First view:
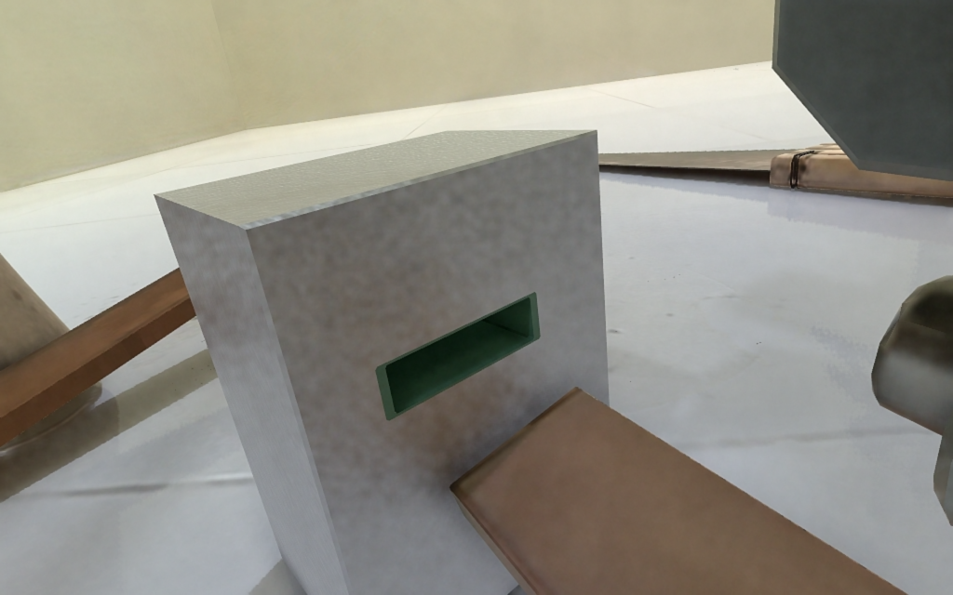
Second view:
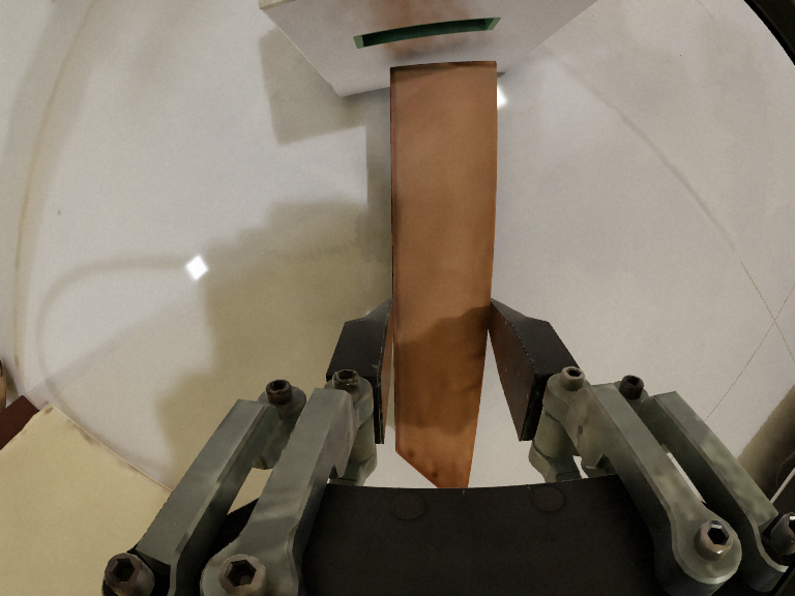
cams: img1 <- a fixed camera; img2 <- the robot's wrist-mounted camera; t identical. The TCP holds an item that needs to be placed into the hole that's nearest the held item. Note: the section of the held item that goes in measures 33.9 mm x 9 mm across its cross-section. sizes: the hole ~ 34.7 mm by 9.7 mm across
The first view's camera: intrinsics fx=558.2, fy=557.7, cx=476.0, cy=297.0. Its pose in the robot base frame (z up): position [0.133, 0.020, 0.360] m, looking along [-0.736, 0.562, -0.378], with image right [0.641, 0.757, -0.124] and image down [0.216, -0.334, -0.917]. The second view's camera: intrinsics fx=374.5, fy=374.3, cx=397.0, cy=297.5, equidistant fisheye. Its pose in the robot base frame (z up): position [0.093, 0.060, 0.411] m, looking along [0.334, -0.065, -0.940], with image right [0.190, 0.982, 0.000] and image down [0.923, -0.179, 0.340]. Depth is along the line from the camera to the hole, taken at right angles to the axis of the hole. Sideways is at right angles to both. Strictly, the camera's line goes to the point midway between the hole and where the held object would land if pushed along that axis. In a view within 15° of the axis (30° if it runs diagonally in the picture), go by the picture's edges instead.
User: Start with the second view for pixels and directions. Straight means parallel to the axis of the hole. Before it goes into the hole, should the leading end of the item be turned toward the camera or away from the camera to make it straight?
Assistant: toward
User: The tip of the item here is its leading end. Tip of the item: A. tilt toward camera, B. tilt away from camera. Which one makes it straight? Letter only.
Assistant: A
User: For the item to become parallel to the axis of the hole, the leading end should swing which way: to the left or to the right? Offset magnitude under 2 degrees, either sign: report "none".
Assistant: Left
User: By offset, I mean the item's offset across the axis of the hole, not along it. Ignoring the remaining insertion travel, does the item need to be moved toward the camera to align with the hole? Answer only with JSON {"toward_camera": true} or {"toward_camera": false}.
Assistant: {"toward_camera": true}
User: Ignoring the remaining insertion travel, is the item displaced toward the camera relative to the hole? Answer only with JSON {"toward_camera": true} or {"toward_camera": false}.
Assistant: {"toward_camera": false}
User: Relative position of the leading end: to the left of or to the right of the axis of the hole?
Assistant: Right
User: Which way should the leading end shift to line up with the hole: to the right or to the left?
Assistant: Left
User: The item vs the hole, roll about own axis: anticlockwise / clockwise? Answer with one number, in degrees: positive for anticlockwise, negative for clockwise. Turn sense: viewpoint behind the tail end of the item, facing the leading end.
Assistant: 14
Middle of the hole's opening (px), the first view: (467, 351)
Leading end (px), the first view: (520, 446)
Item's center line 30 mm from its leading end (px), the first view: (624, 537)
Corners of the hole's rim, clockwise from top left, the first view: (384, 366), (529, 296), (534, 339), (395, 414)
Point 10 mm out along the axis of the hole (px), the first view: (503, 367)
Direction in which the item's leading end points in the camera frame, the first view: [-0.50, -0.27, 0.82]
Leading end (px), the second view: (443, 64)
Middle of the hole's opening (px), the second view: (427, 30)
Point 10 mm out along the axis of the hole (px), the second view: (434, 63)
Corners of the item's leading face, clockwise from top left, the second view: (389, 63), (496, 60), (496, 67), (396, 70)
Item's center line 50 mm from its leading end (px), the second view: (444, 212)
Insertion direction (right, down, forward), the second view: [-0.19, -0.92, -0.33]
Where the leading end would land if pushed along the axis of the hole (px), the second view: (441, 52)
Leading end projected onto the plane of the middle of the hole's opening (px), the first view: (505, 437)
